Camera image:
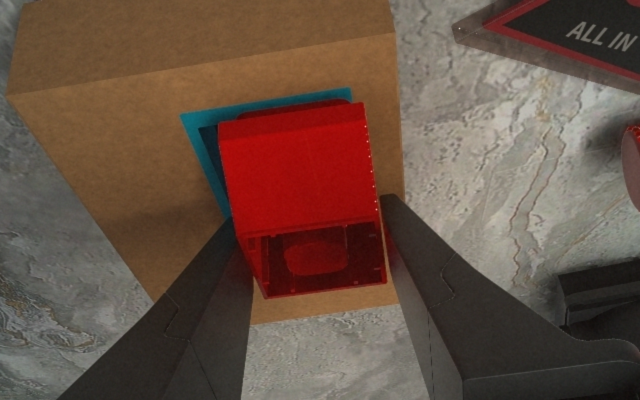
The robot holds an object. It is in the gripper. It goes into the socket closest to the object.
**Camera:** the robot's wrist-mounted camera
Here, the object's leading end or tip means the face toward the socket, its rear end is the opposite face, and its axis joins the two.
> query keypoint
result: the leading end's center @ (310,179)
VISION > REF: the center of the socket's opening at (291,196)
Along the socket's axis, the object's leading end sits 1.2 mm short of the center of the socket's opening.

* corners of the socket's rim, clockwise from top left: (197,127), (340,104), (363,248), (254,264)
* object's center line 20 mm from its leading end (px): (315,247)
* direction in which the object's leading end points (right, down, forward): [-0.08, -0.83, 0.56]
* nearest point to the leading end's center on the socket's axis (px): (291,200)
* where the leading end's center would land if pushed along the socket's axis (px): (309,175)
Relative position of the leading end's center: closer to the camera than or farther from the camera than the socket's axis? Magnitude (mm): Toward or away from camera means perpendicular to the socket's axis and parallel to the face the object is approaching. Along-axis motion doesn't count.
closer, 8 mm
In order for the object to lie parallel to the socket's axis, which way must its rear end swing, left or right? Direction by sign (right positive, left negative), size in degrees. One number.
1
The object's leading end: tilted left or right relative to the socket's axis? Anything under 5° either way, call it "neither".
neither
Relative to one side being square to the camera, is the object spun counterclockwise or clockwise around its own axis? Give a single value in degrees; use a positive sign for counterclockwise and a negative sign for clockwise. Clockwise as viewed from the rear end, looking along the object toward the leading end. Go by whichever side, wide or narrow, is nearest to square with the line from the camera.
5
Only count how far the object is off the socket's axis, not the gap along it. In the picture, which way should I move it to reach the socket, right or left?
left
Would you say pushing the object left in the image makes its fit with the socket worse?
No
